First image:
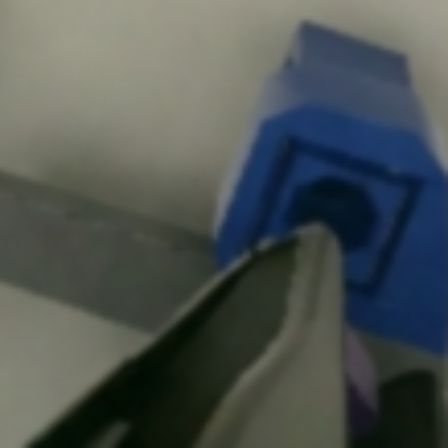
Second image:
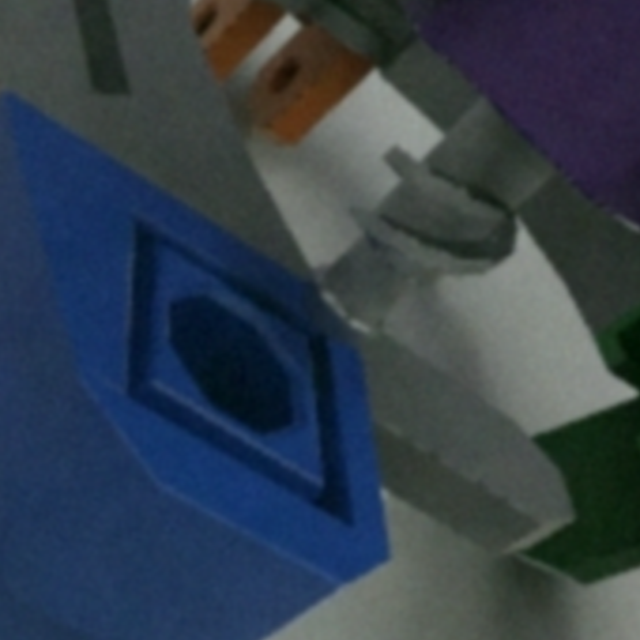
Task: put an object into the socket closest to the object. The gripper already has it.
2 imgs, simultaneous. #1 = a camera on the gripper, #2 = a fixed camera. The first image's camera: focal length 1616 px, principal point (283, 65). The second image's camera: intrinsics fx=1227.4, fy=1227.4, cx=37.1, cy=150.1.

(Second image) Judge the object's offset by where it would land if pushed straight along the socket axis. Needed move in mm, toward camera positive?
7.9 mm
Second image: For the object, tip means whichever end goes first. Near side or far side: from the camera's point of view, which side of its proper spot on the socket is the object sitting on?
Far side
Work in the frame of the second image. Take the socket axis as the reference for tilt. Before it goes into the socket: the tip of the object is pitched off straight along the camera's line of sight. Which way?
Toward the lens
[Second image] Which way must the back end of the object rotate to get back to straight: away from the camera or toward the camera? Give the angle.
Toward the camera, 2°
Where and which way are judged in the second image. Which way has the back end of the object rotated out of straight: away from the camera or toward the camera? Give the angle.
Away from the camera, 2°
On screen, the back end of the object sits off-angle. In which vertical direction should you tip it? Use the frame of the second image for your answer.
Down
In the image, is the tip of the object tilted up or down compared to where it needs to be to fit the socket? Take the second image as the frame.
down
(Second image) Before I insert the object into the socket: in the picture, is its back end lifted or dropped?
Lifted
